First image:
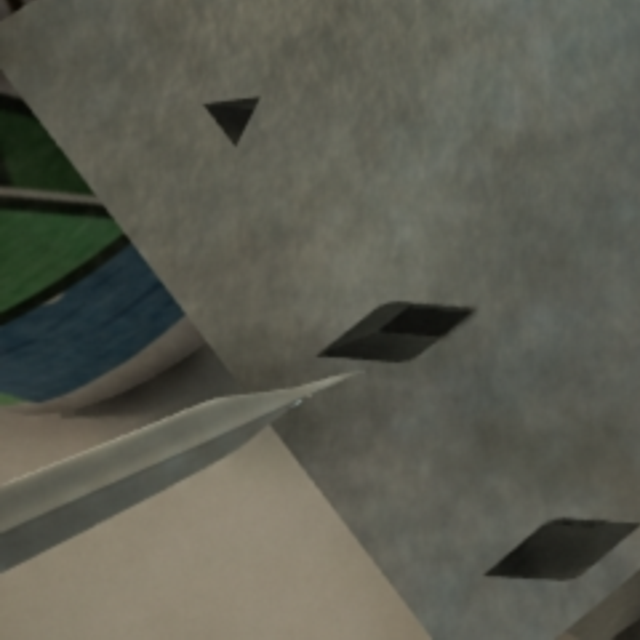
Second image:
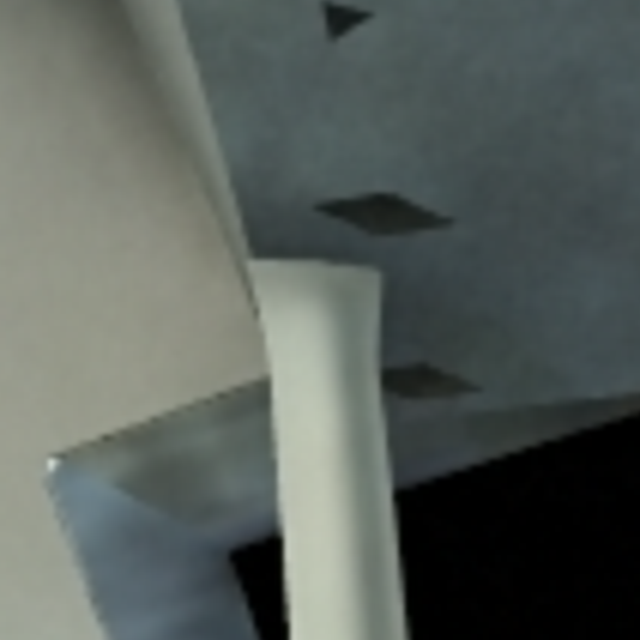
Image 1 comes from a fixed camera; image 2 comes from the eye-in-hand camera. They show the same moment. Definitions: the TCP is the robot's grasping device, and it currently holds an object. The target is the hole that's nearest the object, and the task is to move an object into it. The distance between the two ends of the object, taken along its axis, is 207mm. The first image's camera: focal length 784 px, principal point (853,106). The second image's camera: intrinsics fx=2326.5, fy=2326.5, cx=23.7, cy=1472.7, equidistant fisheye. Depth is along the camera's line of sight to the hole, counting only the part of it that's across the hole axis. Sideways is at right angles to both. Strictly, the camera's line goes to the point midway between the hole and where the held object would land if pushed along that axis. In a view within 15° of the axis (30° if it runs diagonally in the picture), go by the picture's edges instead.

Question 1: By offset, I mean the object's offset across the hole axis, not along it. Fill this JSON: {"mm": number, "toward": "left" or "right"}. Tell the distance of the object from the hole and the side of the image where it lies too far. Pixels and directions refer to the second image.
{"mm": 7.2, "toward": "left"}
